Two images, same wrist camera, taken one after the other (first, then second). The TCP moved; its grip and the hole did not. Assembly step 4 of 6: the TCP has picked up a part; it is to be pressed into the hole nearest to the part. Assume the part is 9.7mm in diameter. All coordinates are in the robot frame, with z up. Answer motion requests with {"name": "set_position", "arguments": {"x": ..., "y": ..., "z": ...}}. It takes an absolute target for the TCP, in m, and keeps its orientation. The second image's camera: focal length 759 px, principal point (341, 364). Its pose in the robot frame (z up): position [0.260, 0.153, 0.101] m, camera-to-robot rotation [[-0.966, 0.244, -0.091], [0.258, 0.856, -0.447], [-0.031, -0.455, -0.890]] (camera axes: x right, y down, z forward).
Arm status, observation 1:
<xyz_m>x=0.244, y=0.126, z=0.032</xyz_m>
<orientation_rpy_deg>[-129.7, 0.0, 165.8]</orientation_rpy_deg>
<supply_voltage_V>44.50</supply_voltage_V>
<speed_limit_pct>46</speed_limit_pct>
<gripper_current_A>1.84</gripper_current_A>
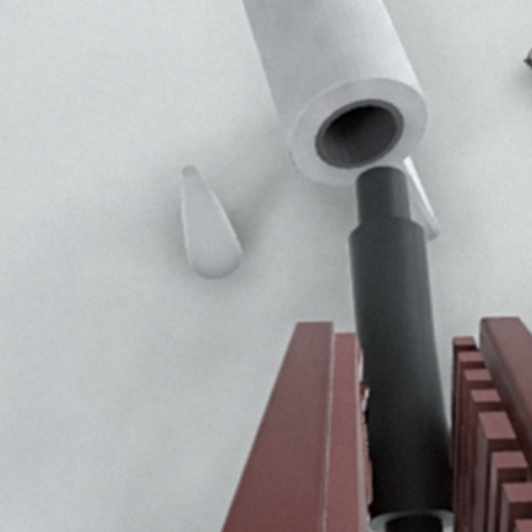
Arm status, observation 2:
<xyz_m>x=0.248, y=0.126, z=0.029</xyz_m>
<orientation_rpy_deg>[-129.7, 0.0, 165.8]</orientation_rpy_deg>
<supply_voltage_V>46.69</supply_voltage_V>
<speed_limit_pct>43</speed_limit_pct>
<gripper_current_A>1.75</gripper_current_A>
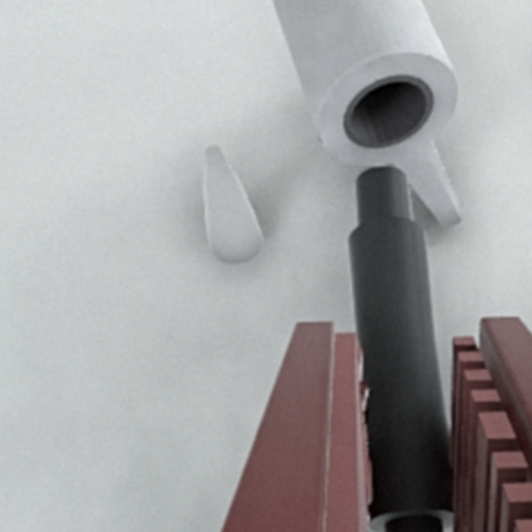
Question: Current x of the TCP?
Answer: 0.248

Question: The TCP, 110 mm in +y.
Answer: {"name": "set_position", "arguments": {"x": 0.248, "y": 0.236, "z": 0.029}}

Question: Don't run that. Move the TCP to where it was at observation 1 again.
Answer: {"name": "set_position", "arguments": {"x": 0.244, "y": 0.126, "z": 0.032}}
